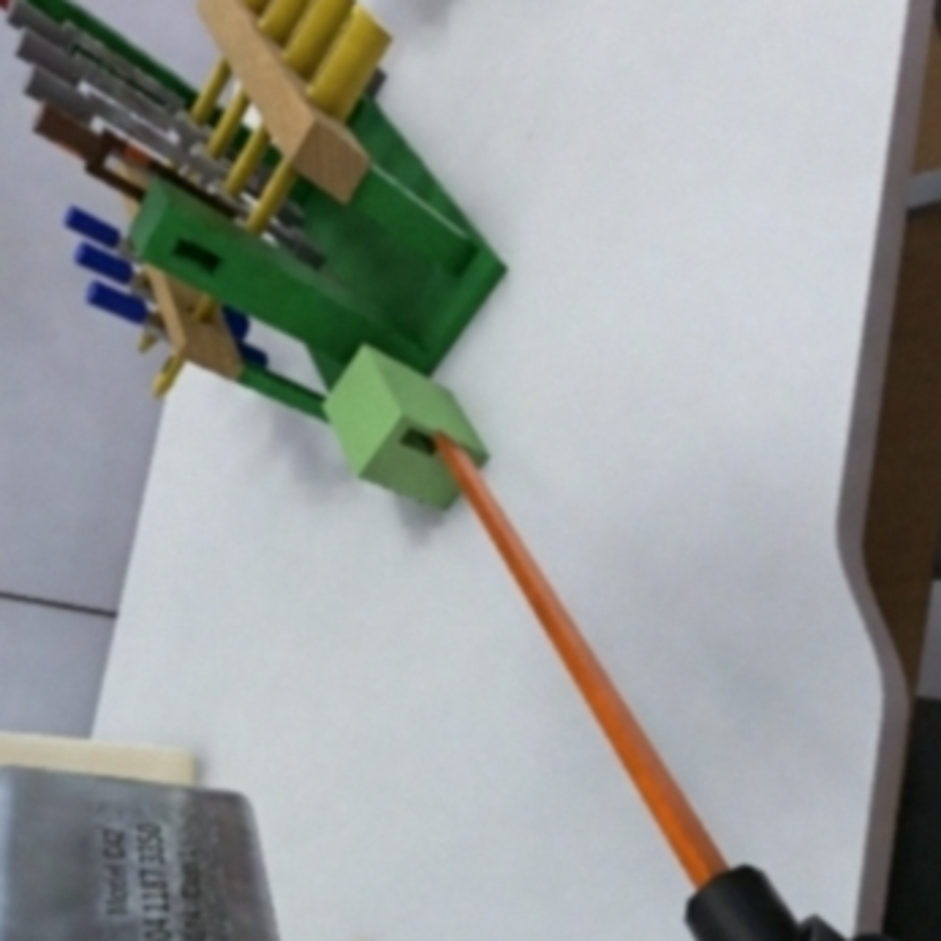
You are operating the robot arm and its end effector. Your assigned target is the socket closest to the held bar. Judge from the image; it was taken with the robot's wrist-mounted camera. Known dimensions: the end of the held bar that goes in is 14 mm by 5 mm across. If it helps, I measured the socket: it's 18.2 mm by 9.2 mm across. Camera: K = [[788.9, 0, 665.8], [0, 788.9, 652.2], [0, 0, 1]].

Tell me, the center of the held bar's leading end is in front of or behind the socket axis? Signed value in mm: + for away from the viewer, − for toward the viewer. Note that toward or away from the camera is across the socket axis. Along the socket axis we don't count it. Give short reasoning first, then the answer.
Leading end at [441, 432], socket at [420, 442]
Gap along the axis ≈ 1.4 mm
Pushed straight in, it lands at [440, 431]
Its miss has a component of 1.2 px toward the viewer
Scale that way ≈ 1.83 px/mm
Offset = 1.2 / 1.83 = 0.7 mm
=> -0.7
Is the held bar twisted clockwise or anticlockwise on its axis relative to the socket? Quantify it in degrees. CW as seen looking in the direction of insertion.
8 deg clockwise
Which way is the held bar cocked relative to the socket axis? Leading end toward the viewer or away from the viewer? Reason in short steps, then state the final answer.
If it were straight, the held bar would be seen about 40° from end-on
It's seen about 27° from end-on
Its tail end leans 40 - 27 = 13° toward the viewer, so its leading end points away from the viewer
=> Away
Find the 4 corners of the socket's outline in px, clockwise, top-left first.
[409, 426], [442, 442], [431, 457], [397, 442]
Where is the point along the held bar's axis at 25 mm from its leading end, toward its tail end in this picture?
[456, 456]
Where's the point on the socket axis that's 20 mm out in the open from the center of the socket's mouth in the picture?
[435, 470]
